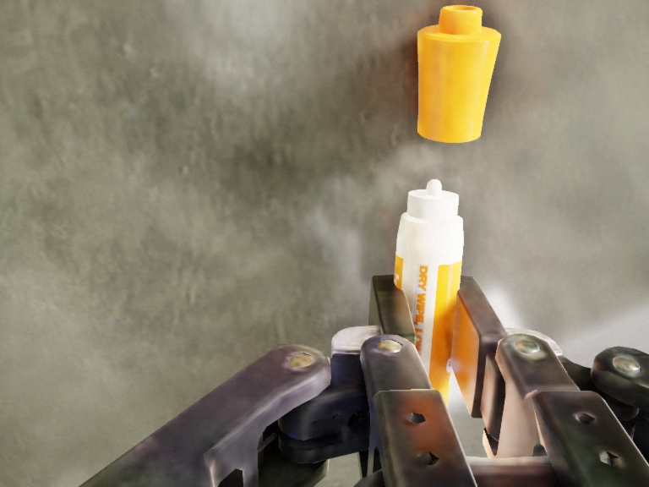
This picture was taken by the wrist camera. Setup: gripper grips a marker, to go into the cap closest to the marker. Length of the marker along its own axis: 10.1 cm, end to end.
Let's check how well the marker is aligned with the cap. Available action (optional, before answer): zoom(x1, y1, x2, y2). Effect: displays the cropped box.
zoom(260, 40, 570, 350)
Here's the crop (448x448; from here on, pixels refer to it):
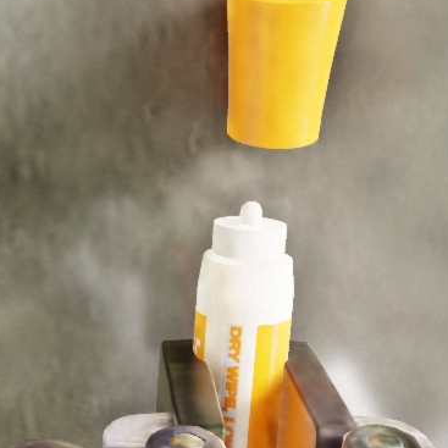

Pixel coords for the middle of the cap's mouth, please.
(272, 133)

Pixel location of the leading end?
(252, 201)

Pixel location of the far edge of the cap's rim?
(273, 120)

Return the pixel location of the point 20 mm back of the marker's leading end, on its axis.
(243, 310)

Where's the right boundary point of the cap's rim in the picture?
(314, 135)

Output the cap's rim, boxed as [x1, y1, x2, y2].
[231, 119, 313, 147]

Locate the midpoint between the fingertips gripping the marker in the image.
(228, 385)

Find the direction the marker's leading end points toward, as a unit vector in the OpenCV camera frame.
[0.03, -0.96, -0.29]

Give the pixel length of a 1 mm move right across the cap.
5.9

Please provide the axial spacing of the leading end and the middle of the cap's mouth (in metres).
0.0115

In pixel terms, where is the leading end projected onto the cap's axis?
(265, 194)

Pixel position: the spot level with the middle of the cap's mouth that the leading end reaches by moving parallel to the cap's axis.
(258, 138)

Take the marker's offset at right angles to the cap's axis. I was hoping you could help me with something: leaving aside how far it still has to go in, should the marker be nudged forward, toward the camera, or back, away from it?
back

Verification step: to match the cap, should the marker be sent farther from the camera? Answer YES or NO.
YES

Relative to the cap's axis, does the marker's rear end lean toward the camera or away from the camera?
Toward

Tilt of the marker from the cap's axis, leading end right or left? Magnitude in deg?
1° left

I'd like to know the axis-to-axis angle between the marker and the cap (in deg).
13
